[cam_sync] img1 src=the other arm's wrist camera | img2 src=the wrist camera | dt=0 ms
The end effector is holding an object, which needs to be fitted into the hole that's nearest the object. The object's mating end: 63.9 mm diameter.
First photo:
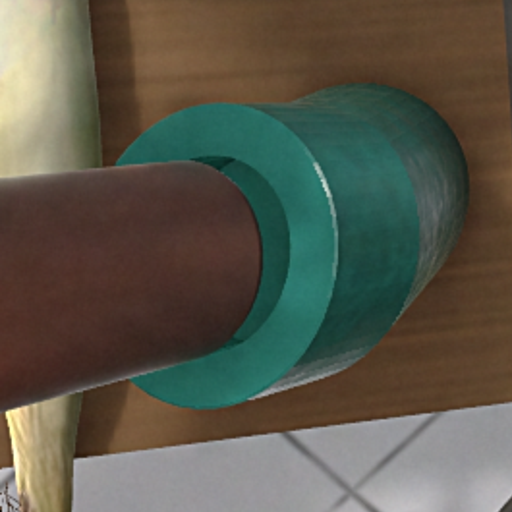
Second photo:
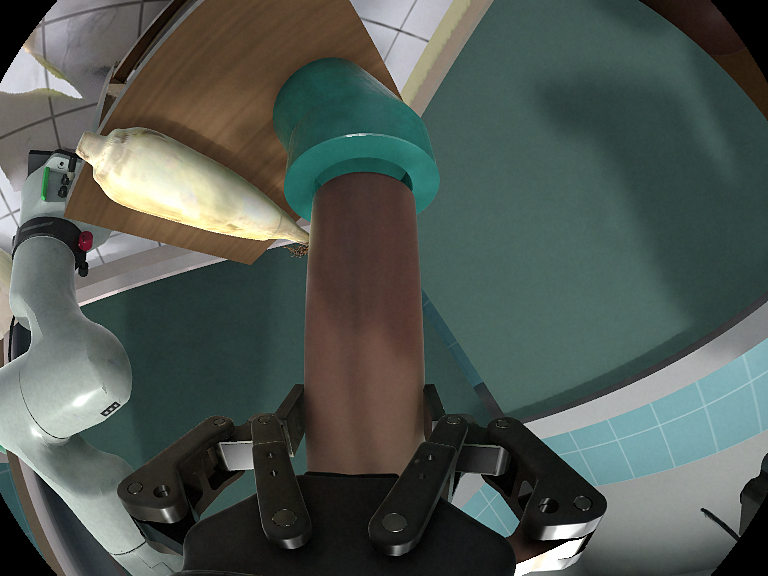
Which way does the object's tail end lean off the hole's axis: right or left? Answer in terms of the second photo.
left
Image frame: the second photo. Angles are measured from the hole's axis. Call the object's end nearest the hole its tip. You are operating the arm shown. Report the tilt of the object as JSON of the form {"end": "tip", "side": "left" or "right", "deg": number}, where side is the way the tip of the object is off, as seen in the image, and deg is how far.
{"end": "tip", "side": "right", "deg": 4}
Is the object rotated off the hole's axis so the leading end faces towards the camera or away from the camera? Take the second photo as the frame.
towards
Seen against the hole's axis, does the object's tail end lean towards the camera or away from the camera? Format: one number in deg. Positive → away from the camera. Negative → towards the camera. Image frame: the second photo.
5
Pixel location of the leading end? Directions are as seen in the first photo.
[192, 258]
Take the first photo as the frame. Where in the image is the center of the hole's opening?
[206, 253]
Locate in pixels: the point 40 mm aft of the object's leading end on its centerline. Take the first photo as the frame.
[62, 281]
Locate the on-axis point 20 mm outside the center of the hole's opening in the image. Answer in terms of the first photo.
[151, 261]
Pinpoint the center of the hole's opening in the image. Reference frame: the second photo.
[362, 192]
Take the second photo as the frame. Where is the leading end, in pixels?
[364, 200]
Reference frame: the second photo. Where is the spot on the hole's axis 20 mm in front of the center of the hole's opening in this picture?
[364, 218]
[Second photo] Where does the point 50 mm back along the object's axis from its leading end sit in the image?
[363, 275]
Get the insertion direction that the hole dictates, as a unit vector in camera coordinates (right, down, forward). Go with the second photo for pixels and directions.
[-0.09, -0.94, 0.33]
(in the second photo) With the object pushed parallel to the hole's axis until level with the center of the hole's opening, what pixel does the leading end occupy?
[363, 192]
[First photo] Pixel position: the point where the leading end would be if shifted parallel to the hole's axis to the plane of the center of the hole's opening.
[207, 255]
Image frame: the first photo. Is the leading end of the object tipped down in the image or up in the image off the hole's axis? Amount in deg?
up, 2°
